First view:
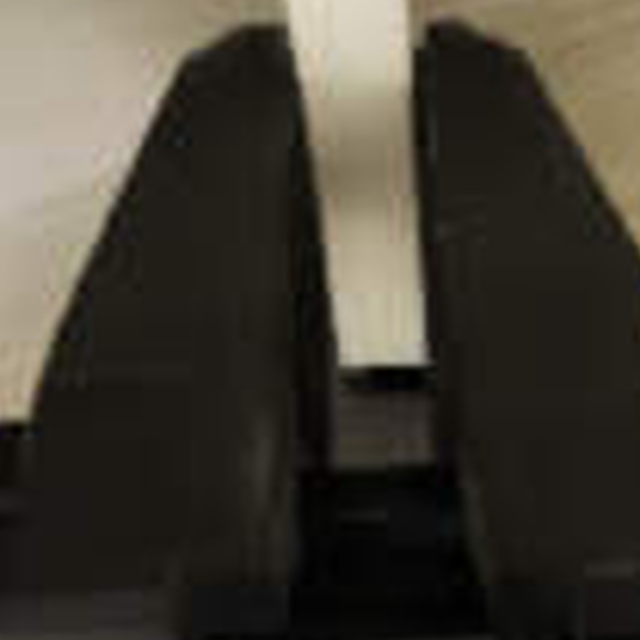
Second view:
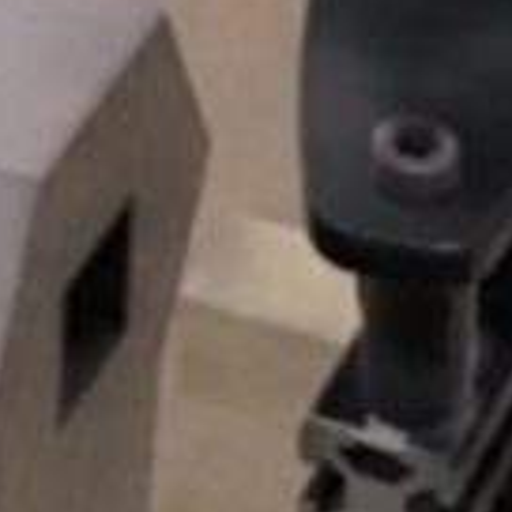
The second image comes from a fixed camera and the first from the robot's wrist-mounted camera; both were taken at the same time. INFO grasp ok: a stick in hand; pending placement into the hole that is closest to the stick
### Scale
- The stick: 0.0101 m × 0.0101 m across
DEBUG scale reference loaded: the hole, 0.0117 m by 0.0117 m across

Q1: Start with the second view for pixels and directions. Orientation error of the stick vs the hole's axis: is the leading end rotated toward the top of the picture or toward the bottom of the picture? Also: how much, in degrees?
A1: 0°
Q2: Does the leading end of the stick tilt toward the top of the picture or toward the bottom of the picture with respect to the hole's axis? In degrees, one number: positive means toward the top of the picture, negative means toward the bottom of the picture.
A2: 0
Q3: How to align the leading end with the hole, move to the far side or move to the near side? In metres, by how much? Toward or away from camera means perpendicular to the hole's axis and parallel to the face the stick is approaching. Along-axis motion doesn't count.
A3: far side, 0.0009 m
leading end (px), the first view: [384, 326]
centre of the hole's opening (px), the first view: [400, 344]
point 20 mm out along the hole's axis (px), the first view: [387, 242]
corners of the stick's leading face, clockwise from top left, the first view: [342, 290], [425, 287], [430, 365], [341, 368]
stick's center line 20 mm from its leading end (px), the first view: [373, 218]
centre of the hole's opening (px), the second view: [96, 310]
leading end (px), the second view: [203, 301]
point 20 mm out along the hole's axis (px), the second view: [348, 384]
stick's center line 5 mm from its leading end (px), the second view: [266, 319]
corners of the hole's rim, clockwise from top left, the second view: [129, 204], [124, 327], [62, 417], [66, 293]
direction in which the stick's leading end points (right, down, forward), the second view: [-0.92, -0.28, 0.27]
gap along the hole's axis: 0.0080 m
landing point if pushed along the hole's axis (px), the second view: [103, 272]
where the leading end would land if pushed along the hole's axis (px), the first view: [390, 364]
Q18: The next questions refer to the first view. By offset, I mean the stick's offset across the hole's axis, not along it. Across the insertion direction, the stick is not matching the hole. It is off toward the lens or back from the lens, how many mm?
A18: Toward the lens, 2.5 mm.
